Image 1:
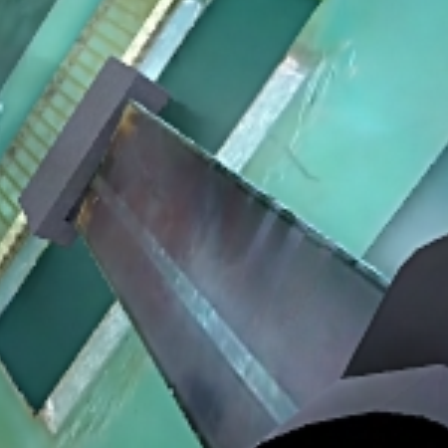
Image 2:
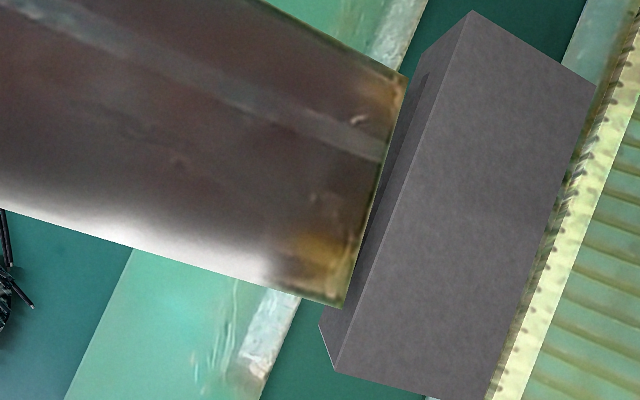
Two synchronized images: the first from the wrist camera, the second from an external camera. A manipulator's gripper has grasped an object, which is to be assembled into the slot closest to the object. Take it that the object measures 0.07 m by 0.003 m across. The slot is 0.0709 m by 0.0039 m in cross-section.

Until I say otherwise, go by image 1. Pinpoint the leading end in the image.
[103, 164]
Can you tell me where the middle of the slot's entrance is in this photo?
[103, 165]
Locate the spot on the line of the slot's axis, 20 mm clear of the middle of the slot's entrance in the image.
[116, 179]
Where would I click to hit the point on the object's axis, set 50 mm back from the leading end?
[137, 202]
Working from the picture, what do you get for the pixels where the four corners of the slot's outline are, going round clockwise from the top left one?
[138, 104], [144, 108], [69, 224], [62, 221]
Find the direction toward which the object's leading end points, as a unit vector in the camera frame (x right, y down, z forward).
[-0.40, -0.35, 0.85]
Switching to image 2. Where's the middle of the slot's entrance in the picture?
[384, 185]
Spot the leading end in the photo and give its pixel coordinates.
[376, 184]
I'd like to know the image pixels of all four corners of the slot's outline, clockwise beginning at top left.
[422, 76], [430, 71], [342, 301], [338, 296]
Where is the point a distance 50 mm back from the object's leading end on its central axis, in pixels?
[201, 110]
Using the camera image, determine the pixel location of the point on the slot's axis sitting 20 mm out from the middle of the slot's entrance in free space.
[321, 158]
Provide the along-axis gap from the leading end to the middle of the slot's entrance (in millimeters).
3 mm
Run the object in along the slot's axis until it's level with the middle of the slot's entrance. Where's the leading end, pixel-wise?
[384, 188]
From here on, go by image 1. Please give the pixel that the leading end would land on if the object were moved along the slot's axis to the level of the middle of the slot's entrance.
[102, 162]
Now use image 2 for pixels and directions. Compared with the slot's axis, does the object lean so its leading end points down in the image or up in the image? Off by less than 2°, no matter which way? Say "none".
none
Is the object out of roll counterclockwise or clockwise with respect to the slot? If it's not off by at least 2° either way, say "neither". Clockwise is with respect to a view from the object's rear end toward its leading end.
Counterclockwise
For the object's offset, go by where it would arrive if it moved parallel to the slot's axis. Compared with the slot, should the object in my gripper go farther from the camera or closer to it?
It should go farther from the camera.
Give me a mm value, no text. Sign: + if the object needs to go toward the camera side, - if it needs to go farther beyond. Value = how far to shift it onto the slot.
-2
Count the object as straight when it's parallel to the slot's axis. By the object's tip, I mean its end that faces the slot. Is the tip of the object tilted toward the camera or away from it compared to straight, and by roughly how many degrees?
Away from the camera, 2°
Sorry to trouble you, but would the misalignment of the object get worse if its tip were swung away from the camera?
Yes
